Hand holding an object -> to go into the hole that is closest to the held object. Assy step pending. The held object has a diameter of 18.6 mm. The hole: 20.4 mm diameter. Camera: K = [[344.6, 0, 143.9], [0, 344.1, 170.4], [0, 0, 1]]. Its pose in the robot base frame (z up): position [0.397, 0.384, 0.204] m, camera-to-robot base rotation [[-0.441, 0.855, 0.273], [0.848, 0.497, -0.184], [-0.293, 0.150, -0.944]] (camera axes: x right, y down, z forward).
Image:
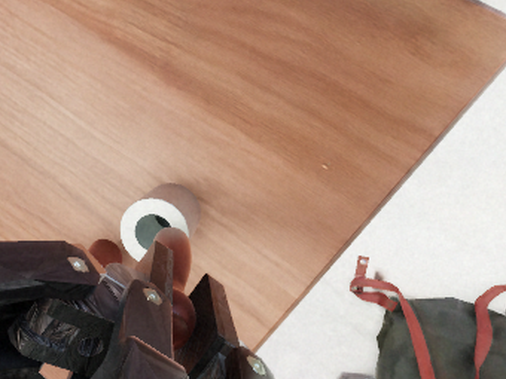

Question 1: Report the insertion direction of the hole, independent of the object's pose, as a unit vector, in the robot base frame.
[0.00, 0.00, -1.00]
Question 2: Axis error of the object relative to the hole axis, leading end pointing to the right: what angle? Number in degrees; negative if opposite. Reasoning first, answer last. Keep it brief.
Leading end at (171, 243)
10 mm back along its center line: (171, 251)
If it were straight, that would be at (166, 251)
The difference has a component of 4.2 px to the right
At about 2.12 px/mm, that's 4.2 / 2.12 = 2.0 mm
Its rear end leans asin(2.0 / 10) = 12° that way, so its leading end points to the left
=> -12
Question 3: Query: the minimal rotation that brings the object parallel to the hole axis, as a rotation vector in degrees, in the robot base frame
[10, 5, 0]
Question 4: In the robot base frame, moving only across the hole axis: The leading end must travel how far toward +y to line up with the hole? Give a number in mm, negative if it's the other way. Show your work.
Move to the right ≈ -10.3 mm, along [-0.46, 0.89, 0.00]
Move toward the bottom of the picture ≈ -3.0 mm, along [0.89, 0.46, 0.00]
y: -10.3 × 0.89 + -3.0 × 0.46 = -10.5 mm
=> -10.5
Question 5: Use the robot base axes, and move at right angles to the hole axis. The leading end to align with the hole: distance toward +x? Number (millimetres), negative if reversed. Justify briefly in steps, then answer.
Move to the right ≈ -10.3 mm, along [-0.46, 0.89, 0.00]
Move toward the bottom of the picture ≈ -3.0 mm, along [0.89, 0.46, 0.00]
x: -10.3 × -0.46 + -3.0 × 0.89 = 2.1 mm
=> 2.1
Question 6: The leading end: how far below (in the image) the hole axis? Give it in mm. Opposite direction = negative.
3.0
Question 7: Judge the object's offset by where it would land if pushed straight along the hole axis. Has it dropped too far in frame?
Yes
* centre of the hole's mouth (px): (153, 233)
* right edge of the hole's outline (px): (173, 235)
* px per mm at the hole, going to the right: 1.9
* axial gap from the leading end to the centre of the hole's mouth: 3.8 mm
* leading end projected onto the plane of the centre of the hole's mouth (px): (173, 241)
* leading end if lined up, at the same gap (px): (151, 235)
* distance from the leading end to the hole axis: 10.7 mm
